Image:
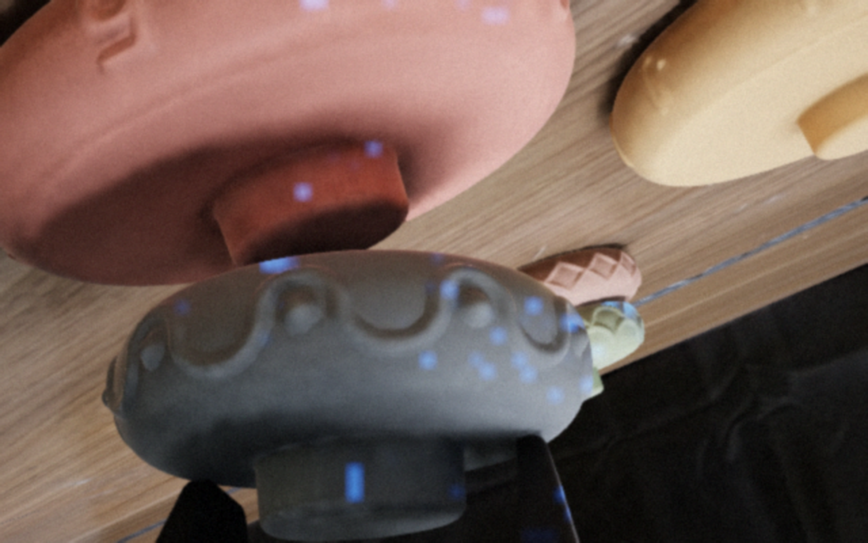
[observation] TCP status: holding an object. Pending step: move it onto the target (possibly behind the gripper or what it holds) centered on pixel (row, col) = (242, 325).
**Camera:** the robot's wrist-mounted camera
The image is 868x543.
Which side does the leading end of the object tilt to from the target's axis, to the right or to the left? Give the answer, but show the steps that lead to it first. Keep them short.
Leading end at [351, 326]
20 mm back along its center line: [361, 475]
If it were straight, that would be at [399, 469]
The difference has a component of 37.8 px to the left
At about 7.86 px/mm, that's 37.8 / 7.86 = 4.8 mm
Its rear end leans asin(4.8 / 20) = 14° that way, so its leading end points to the right
So: right
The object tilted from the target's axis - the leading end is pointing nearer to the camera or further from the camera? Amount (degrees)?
8 degrees further
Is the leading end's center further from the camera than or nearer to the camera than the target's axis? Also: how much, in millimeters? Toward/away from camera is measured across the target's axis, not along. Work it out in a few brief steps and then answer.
Leading end at [351, 326], target at [325, 242]
Gap along the axis ≈ 13.0 mm
Pushed straight on, it lands at [322, 239]
Its miss has a component of 4.5 px nearer to the camera
Scale that way ≈ 2.18 px/mm
Offset = 4.5 / 2.18 = 2.1 mm
So: 2.1 mm nearer
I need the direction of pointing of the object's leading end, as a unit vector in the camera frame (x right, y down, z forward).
[-0.09, -0.92, 0.38]
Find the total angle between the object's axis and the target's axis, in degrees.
16
